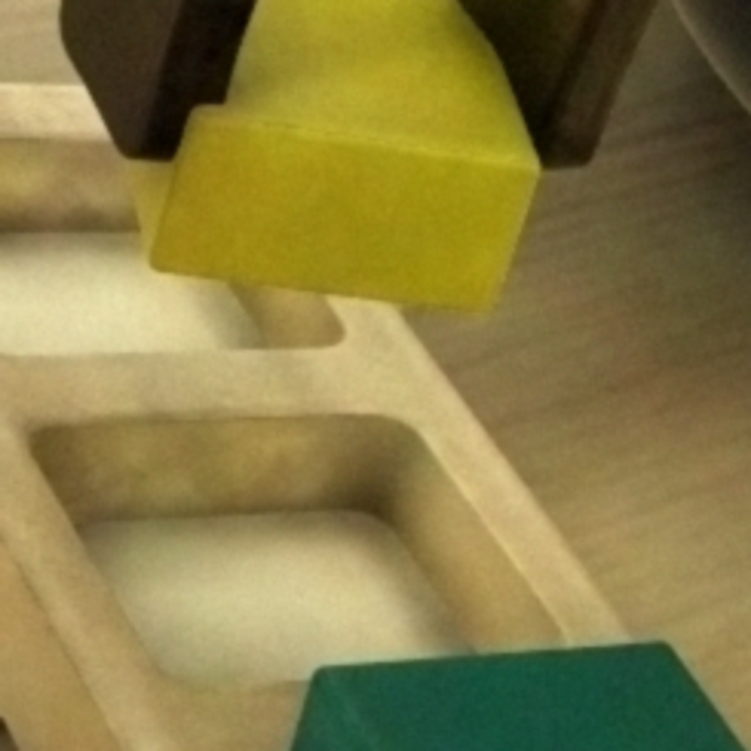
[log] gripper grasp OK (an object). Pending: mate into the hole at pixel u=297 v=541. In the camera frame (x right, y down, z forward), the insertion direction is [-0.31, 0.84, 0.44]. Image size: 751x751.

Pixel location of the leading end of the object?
[295, 202]

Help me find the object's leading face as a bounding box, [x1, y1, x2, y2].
[104, 87, 493, 321]

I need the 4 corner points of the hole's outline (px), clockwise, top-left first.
[15, 425], [408, 412], [580, 657], [168, 690]

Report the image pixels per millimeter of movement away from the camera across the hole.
6.1

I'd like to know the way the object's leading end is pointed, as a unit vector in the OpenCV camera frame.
[-0.34, 0.83, 0.45]

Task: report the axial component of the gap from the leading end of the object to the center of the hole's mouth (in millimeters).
24 mm

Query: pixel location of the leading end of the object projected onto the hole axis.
[360, 324]

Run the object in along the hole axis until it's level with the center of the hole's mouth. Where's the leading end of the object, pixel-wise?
[237, 413]

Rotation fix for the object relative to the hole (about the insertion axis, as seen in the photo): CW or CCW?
CCW

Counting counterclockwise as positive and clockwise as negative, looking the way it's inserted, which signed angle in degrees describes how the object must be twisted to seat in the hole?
13.3°

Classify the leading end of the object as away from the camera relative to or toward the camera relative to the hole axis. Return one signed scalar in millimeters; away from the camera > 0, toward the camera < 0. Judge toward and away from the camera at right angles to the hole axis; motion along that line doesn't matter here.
19

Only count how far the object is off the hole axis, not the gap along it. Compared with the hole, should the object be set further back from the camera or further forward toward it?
Further forward

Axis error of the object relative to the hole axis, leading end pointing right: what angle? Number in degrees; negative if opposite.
-1.3

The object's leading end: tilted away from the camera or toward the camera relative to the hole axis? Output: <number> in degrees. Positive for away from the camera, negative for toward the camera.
0.8
